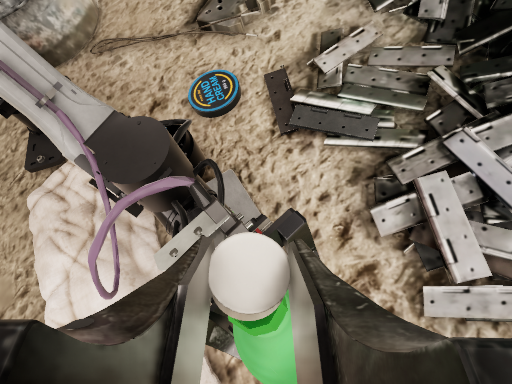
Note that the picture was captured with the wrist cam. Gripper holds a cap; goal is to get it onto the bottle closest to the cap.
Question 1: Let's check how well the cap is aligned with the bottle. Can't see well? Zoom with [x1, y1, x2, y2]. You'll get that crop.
[150, 220, 290, 360]
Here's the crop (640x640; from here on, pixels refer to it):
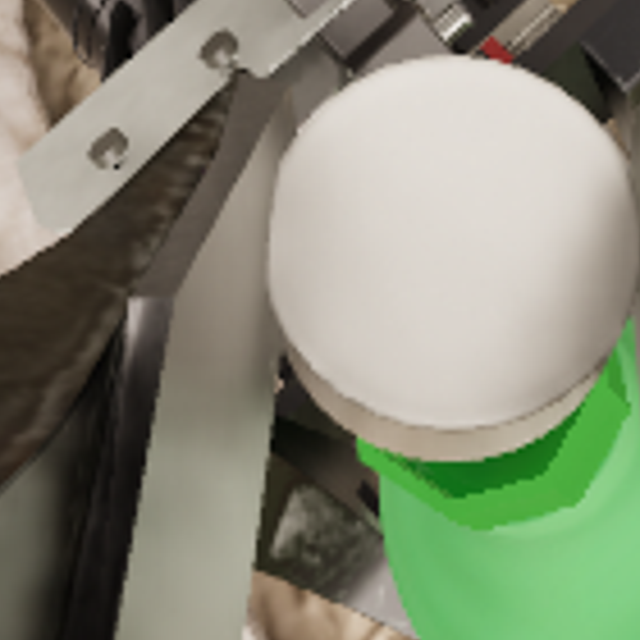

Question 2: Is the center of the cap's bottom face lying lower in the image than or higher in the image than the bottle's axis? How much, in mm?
6 mm higher

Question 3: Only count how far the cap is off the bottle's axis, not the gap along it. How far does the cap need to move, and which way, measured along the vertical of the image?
6 mm toward the bottom

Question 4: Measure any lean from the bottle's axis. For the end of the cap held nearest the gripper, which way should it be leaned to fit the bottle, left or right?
left

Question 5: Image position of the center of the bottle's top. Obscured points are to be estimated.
[472, 370]

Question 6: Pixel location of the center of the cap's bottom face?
[449, 281]

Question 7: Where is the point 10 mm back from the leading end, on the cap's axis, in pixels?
[452, 249]

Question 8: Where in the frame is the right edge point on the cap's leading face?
[623, 284]

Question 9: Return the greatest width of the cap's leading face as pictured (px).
350

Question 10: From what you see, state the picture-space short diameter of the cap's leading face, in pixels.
345

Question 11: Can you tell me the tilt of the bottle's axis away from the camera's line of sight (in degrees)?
17

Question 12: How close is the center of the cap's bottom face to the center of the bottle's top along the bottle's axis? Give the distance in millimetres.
8 mm

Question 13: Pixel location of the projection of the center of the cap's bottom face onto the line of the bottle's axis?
[449, 353]

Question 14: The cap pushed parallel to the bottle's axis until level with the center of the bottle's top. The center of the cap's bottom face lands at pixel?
[471, 301]
